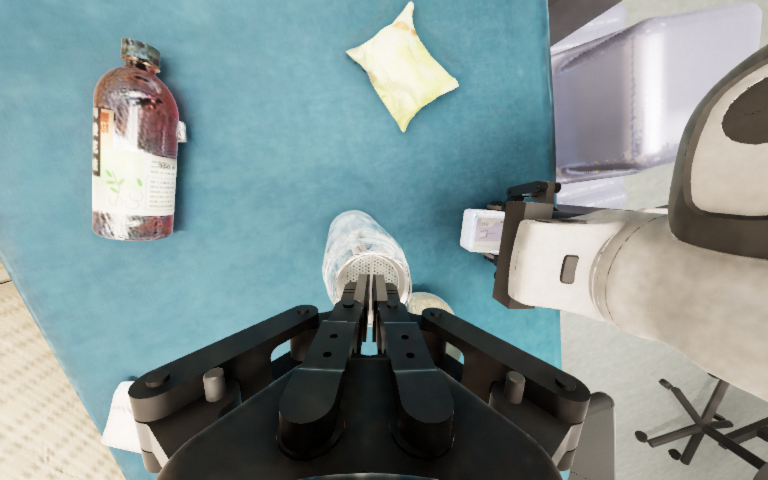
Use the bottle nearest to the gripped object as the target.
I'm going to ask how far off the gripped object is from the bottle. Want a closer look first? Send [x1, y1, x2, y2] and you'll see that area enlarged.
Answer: [250, 200, 410, 360]
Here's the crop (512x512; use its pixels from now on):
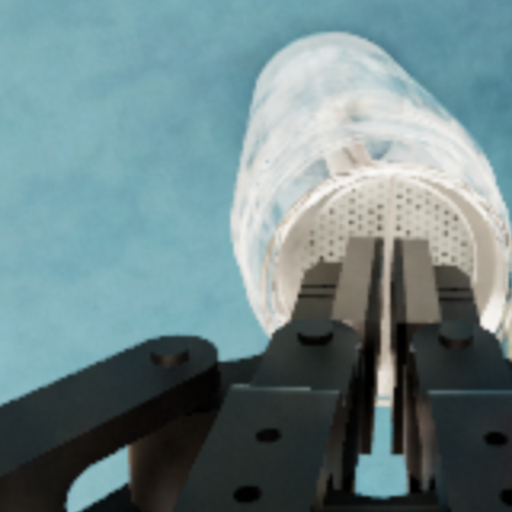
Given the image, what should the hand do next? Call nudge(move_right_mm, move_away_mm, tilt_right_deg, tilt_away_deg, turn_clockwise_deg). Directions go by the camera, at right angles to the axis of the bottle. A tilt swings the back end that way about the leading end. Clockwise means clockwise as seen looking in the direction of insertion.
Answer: nudge(-1.0, 0.7, 4, 2, 0)
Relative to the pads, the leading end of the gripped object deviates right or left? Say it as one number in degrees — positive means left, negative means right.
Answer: 4
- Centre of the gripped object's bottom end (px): (388, 263)
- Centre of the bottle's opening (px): (382, 260)
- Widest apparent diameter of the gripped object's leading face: 207 px
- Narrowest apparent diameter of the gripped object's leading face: 195 px
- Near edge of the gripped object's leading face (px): (355, 168)
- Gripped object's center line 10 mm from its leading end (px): (390, 281)
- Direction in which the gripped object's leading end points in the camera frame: [-0.10, -0.19, 0.98]
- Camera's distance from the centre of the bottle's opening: 18.8 cm
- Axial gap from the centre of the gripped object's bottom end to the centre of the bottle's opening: 4.5 mm
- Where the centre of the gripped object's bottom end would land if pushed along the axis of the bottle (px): (385, 256)
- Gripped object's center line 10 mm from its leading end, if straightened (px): (394, 281)
